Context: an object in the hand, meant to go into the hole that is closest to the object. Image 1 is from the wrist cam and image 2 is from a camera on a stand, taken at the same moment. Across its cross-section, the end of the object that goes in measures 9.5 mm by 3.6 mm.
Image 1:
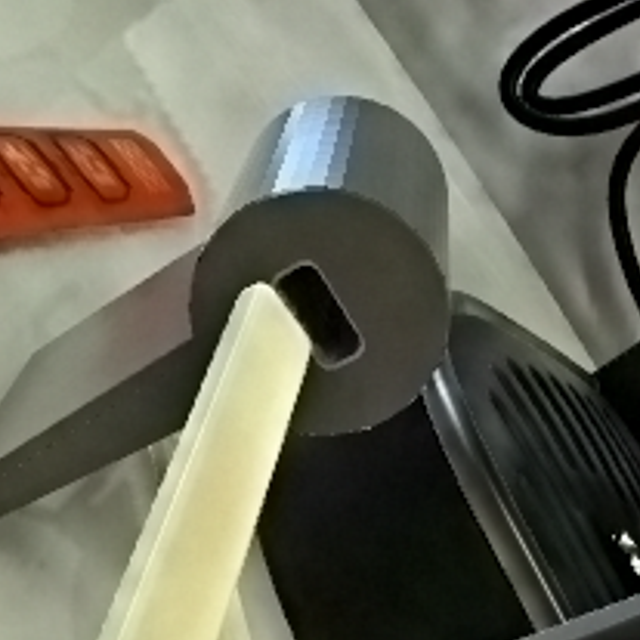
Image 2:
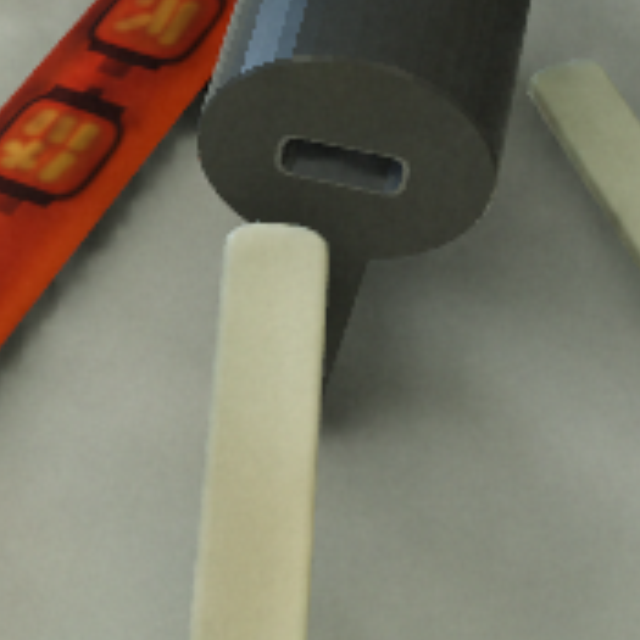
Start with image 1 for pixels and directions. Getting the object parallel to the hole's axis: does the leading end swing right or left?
Left
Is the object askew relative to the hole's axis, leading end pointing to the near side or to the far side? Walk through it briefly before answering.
If it were straight, the object would be seen about 19° from end-on
It's seen about 34° from end-on
Its tail end leans 34 - 19 = 15° to the far side, so its leading end points to the near side
=> Near side
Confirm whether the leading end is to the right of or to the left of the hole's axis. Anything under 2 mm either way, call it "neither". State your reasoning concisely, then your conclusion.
Leading end at [278, 312], hole at [318, 315]
Gap along the axis ≈ 8.0 mm
Pushed straight in, it lands at [285, 288]
Its miss has a component of 37.8 px left
Scale that way ≈ 9.64 px/mm
Offset = 37.8 / 9.64 = 3.9 mm
=> Left
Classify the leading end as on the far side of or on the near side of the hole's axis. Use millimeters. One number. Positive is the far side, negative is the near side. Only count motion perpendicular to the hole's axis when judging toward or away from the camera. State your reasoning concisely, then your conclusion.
Image 1: leading end at [278, 312], hole at [318, 315]
Image 2: leading end at [277, 229], hole at [341, 165]
Let g be the gap along the axis, d the offset away from image 1's camera, and s the offset to the right in image 1
s ≈ -3.9 mm
In image 1 it looks 0.6 mm out along the axis: 0.32 g + 0.95 d + 0.03 s = 0.6
In image 2 it looks 7.0 mm out along the axis: 0.75 g + 0.46 d - 0.48 s = 7.0
Solving: g = 8.0 mm, d = -2.0 mm
=> -2.0
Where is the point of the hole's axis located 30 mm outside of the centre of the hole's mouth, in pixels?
[294, 423]
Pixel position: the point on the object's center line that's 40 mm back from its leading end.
[183, 574]
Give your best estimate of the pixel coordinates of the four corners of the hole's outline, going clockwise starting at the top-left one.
[269, 283], [311, 260], [365, 347], [324, 369]
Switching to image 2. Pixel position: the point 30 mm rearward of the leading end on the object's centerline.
[254, 542]
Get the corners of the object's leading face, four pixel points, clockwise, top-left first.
[228, 216], [328, 224], [325, 241], [227, 233]
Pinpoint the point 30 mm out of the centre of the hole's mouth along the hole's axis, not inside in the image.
[275, 426]
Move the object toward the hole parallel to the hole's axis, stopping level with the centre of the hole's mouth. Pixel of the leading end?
[294, 165]
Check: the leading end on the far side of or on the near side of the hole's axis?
Far side
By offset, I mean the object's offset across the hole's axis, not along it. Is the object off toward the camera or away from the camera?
away from the camera
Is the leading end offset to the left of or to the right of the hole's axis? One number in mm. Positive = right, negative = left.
-4.1
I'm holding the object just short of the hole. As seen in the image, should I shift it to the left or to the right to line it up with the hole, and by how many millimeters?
To the right, 4.1 mm
